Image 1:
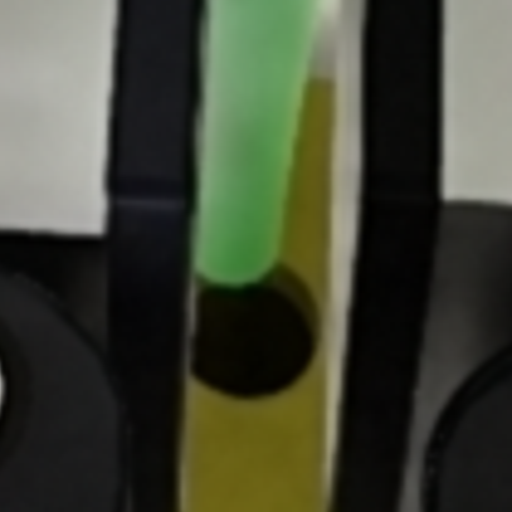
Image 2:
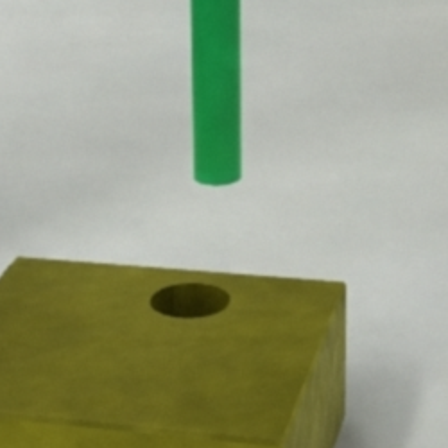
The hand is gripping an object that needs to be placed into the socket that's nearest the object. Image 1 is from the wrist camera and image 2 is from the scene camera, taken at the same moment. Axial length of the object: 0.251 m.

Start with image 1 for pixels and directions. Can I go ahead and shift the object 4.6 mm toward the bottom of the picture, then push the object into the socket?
Yes. It's already straight, so go ahead.
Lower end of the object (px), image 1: [231, 239]
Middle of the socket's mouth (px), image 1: [245, 325]
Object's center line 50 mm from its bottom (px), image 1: [246, 135]
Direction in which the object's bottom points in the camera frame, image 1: [0.06, 0.37, 0.93]
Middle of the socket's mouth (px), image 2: [190, 300]
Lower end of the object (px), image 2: [217, 176]
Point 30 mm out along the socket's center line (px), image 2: [186, 119]
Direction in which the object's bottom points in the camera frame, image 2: [0.03, 0.93, 0.37]
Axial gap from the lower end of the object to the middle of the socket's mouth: 20.4 mm
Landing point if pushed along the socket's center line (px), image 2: [219, 297]
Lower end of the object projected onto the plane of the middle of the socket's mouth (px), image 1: [229, 273]
